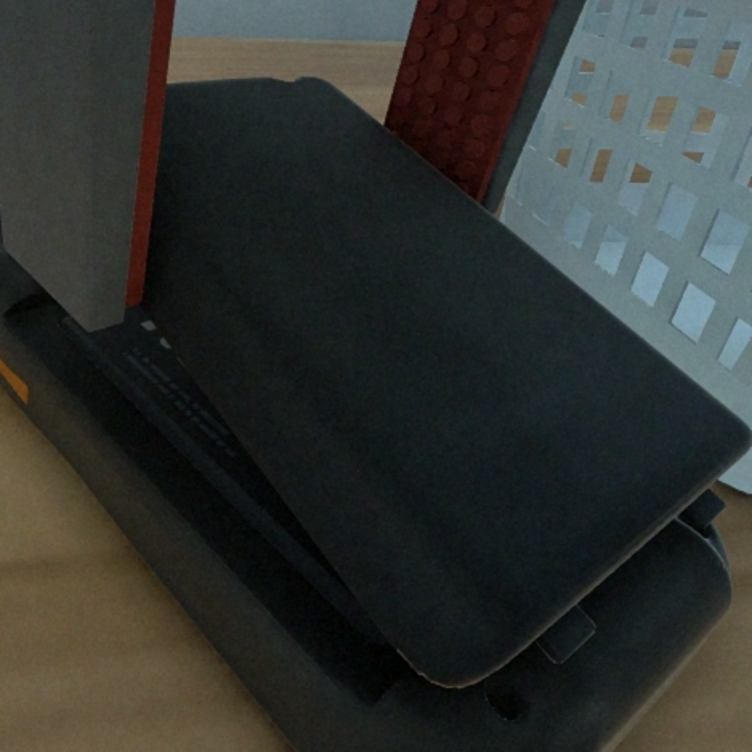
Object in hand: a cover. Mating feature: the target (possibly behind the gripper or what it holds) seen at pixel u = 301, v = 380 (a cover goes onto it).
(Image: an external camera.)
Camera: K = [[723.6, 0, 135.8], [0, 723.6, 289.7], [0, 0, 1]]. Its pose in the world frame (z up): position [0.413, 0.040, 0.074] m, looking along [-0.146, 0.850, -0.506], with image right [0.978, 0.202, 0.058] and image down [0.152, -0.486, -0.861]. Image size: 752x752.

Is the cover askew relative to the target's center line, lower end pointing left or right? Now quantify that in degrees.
Left, 15°

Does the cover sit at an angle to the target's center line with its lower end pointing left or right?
Left

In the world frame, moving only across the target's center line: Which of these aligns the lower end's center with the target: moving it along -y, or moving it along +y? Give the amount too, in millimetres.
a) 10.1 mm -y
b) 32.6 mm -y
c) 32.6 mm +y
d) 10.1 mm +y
d

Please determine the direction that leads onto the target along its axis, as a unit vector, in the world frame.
[0.00, 0.00, -1.00]

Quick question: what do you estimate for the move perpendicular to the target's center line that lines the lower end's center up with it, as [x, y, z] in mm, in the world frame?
[-4.3, 10.1, 0.0]

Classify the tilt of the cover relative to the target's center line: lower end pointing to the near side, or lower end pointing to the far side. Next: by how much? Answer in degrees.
Far side, 9°

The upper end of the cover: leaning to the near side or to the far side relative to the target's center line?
Near side

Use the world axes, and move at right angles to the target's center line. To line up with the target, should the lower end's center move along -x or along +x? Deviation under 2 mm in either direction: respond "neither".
-x

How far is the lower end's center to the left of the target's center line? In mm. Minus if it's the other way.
-5.7

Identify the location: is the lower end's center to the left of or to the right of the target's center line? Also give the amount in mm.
Right, 5.7 mm

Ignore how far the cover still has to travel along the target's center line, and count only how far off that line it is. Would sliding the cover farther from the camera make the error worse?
No

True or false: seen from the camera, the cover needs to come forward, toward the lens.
False

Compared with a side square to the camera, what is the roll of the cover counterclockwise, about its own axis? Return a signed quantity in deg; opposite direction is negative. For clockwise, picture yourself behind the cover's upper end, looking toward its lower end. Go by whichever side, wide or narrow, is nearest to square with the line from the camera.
-25
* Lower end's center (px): (362, 289)
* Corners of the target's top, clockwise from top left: (57, 317), (267, 255), (601, 458), (366, 624)
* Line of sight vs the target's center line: 54°
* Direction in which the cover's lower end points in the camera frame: [-0.25, 0.70, 0.67]
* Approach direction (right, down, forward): [-0.06, 0.86, 0.51]
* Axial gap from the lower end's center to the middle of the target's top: 24.2 mm
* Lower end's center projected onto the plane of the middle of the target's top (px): (328, 423)
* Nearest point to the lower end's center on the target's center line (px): (329, 253)
